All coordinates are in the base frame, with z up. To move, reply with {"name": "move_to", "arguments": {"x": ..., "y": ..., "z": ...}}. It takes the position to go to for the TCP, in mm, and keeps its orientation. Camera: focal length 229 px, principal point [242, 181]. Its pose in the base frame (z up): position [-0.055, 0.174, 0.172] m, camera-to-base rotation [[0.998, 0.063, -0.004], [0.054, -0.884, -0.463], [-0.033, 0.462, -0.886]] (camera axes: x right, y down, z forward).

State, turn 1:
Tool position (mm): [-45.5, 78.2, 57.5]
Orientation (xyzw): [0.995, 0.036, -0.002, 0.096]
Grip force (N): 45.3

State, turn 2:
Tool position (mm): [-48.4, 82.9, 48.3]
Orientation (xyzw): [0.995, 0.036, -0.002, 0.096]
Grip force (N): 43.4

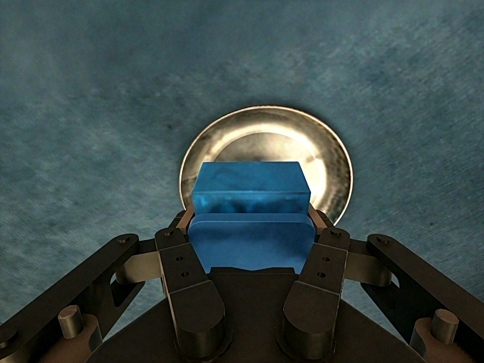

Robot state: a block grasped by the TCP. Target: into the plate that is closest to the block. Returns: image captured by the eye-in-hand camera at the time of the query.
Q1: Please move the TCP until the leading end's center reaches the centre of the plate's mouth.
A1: {"name": "move_to", "arguments": {"x": -36.9, "y": 77.3, "z": 29.5}}
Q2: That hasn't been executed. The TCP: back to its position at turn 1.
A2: {"name": "move_to", "arguments": {"x": -45.5, "y": 78.2, "z": 57.5}}
